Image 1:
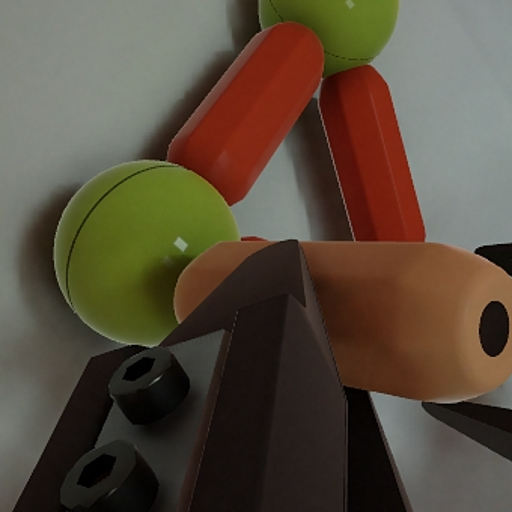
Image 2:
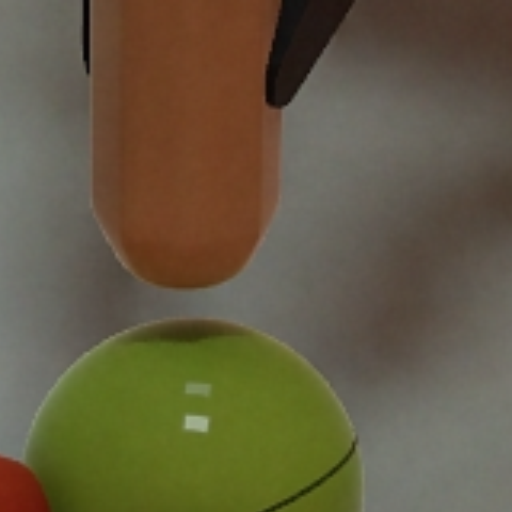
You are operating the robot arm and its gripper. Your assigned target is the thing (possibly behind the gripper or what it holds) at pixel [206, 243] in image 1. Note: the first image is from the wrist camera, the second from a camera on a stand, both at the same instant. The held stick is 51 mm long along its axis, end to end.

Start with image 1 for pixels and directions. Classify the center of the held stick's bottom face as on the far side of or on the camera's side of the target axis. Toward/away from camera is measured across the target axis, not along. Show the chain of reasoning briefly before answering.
Image 1: leading end at (205, 298), target at (206, 243)
Image 2: leading end at (185, 259), target at (201, 354)
Let g be the gap along the axis, d the offset away from image 1's camera, and s the offset downward in image 1
s ≈ 8.9 mm
In image 1 it looks -1.8 mm out along the axis: 0.64 g + 0.77 d - 0.04 s = -1.8
In image 2 it looks 9.4 mm out along the axis: 0.78 g - 0.42 d + 0.46 s = 9.4
Solving: g = 4.0 mm, d = -5.2 mm
Final answer: camera's side
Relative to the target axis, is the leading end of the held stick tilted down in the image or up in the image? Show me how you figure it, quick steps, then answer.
Leading end at (205, 298)
50 mm back along its center line: (490, 328)
If it were straight, that would be at (494, 275)
The difference has a component of 51.6 px down in the image
At about 9.33 px/mm, that's 51.6 / 9.33 = 5.5 mm
Its rear end leans asin(5.5 / 50) = 6° that way, so its leading end points up in the image
Final answer: up
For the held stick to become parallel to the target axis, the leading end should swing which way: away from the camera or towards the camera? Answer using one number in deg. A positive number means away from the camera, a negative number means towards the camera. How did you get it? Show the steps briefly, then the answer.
If it were straight, the held stick would be seen about 39° from end-on
It's seen about 38° from end-on
Its rear end leans 39 - 38 = 1° towards the camera, so its leading end points away from the camera
Final answer: -1
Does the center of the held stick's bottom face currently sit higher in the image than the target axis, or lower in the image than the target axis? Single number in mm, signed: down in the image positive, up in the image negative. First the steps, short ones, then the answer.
Leading end at (205, 298), target at (206, 243)
Gap along the axis ≈ 4.0 mm
Pushed straight on, it lands at (189, 299)
Its miss has a component of 53.4 px down in the image
Scale that way ≈ 6.0 px/mm
Offset = 53.4 / 6.0 = 8.9 mm
Final answer: 8.9
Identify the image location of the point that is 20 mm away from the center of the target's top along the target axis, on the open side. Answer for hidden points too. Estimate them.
(291, 229)
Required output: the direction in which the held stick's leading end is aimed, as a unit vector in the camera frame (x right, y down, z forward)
[-0.65, 0.00, 0.76]
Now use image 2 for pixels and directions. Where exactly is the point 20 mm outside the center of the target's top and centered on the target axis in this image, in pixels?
(212, 193)
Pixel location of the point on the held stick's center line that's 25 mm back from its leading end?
(187, 40)
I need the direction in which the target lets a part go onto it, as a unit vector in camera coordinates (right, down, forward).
[-0.03, 0.76, 0.65]
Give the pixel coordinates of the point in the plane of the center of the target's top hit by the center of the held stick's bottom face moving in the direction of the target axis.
(182, 291)
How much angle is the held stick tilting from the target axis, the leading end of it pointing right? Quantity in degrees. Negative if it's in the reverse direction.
3
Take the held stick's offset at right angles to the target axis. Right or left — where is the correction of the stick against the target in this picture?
Right
